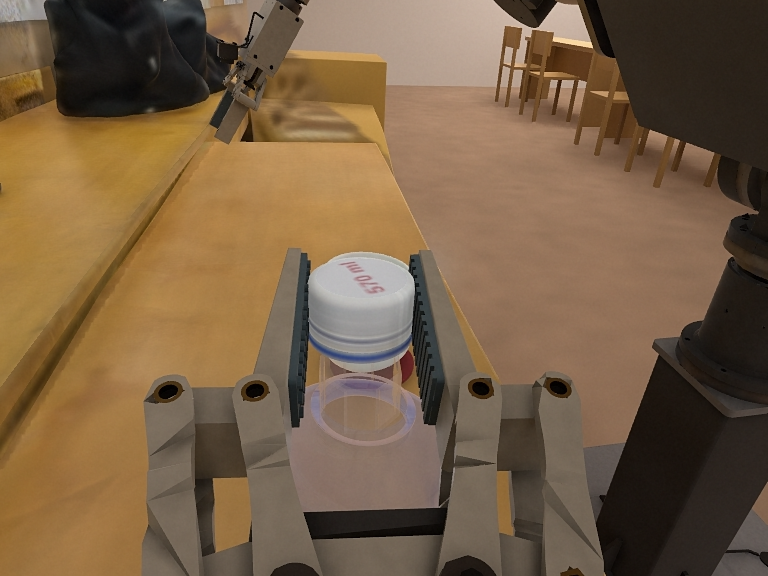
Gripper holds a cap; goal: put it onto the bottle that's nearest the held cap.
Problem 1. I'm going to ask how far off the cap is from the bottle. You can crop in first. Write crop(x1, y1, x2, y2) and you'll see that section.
crop(210, 200, 420, 410)
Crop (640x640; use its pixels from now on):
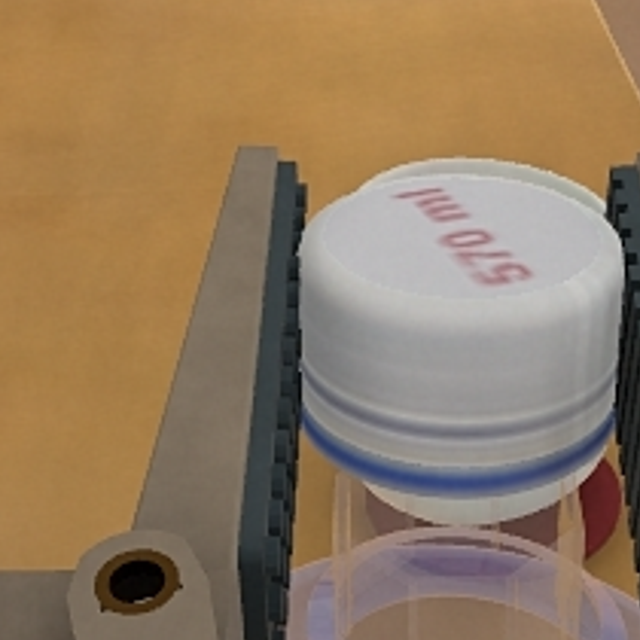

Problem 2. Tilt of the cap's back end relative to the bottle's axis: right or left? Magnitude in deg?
1 deg right

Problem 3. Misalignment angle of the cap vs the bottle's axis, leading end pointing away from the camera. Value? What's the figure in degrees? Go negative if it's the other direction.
-3

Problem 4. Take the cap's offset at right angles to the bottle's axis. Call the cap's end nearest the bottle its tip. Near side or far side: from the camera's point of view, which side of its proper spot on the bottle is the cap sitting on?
Far side

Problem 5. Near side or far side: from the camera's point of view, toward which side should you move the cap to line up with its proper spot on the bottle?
Near side

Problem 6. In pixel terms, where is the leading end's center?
(457, 408)

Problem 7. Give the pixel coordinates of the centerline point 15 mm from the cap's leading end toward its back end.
(461, 284)

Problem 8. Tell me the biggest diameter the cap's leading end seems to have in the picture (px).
316

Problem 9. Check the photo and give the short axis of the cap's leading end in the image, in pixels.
170

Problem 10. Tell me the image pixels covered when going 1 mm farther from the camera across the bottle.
5.8

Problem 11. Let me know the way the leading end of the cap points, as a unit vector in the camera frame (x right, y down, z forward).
[-0.04, 0.89, 0.45]

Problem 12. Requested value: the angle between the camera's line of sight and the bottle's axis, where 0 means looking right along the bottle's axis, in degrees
52

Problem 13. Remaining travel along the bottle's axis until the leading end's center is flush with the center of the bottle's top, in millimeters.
8.8 mm

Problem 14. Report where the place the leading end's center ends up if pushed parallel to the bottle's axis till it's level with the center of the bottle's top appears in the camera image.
(457, 474)

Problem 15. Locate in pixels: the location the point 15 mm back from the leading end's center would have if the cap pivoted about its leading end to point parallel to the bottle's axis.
(459, 288)

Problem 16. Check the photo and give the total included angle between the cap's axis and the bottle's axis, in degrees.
3
